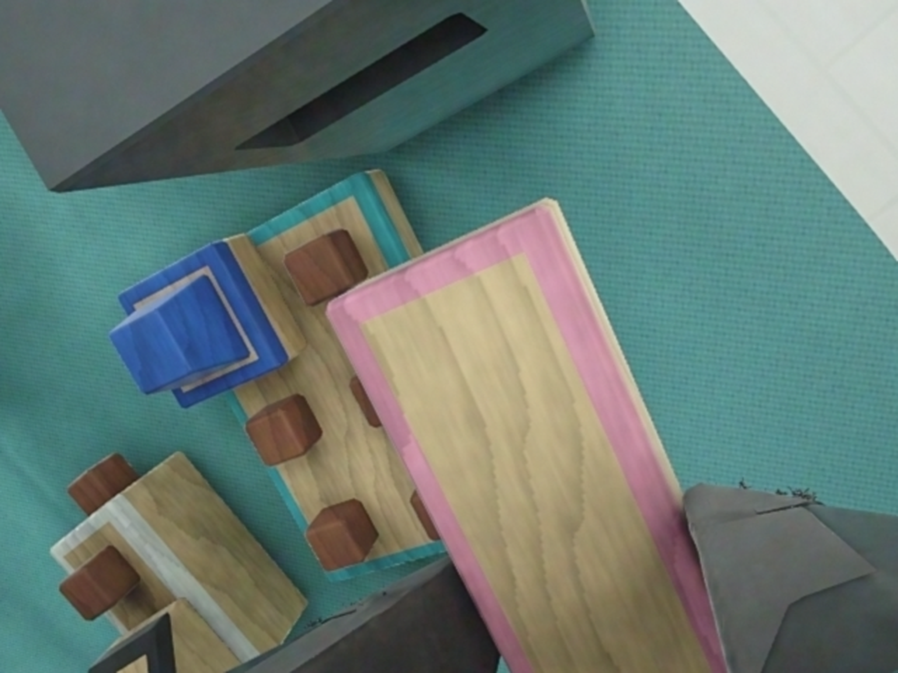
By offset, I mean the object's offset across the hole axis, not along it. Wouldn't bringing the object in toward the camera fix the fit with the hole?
No
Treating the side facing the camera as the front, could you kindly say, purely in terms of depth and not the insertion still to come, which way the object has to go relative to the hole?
Toward the back
